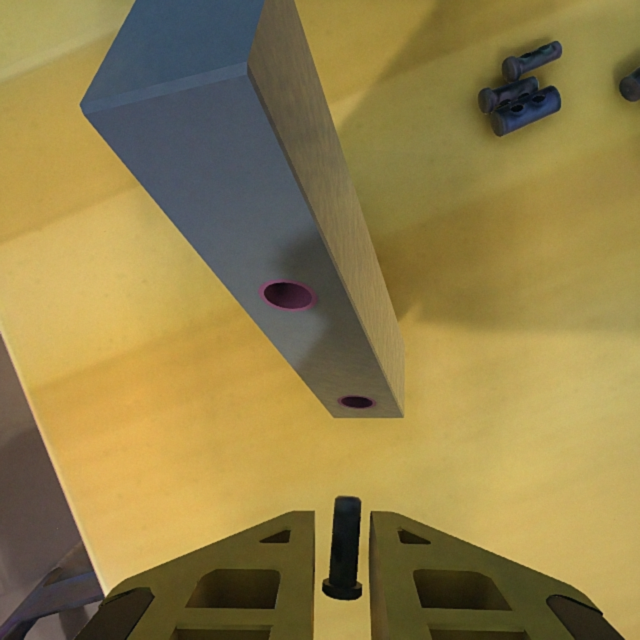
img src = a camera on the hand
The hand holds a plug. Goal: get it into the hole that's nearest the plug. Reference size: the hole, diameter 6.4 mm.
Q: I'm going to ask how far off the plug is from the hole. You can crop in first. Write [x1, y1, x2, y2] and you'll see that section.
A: [150, 280, 510, 640]
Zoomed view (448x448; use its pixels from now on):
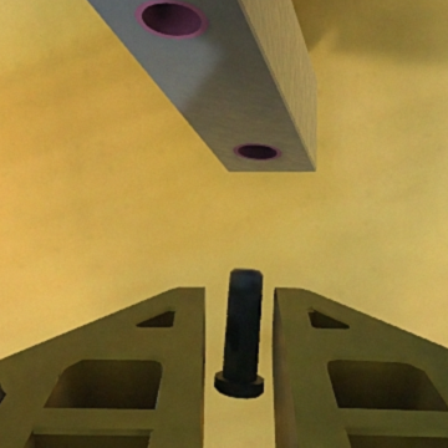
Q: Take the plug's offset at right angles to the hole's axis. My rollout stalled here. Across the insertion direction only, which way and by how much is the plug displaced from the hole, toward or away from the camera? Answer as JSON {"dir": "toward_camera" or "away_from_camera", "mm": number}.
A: {"dir": "away_from_camera", "mm": 4}
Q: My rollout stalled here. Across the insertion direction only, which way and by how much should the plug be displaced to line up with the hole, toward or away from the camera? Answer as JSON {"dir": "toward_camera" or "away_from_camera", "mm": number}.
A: {"dir": "toward_camera", "mm": 4}
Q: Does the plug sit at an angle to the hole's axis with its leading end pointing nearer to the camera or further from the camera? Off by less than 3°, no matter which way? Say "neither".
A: nearer
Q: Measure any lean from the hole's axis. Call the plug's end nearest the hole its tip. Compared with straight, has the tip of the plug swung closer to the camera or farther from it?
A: closer
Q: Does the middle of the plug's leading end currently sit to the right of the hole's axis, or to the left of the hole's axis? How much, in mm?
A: 1 mm left
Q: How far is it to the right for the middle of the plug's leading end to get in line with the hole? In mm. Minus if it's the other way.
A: +1
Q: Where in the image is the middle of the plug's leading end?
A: (246, 269)
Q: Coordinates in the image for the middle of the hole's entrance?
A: (257, 152)
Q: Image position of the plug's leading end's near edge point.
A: (246, 271)
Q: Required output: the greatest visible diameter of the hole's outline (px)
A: 40
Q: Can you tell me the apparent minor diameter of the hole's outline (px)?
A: 14
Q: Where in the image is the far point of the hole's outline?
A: (256, 158)
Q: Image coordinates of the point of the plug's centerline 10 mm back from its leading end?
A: (242, 340)
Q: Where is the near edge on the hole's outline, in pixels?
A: (257, 145)
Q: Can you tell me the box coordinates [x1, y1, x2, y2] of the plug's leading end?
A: [230, 267, 263, 271]
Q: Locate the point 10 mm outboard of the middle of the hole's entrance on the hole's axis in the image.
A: (253, 214)
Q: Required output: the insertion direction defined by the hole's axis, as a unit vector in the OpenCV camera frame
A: [0.10, -0.87, 0.49]
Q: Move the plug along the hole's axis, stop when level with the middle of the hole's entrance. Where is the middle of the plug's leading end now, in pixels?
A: (253, 161)
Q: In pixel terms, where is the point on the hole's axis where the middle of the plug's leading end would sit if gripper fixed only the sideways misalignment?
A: (250, 264)
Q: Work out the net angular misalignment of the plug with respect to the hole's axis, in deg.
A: 14
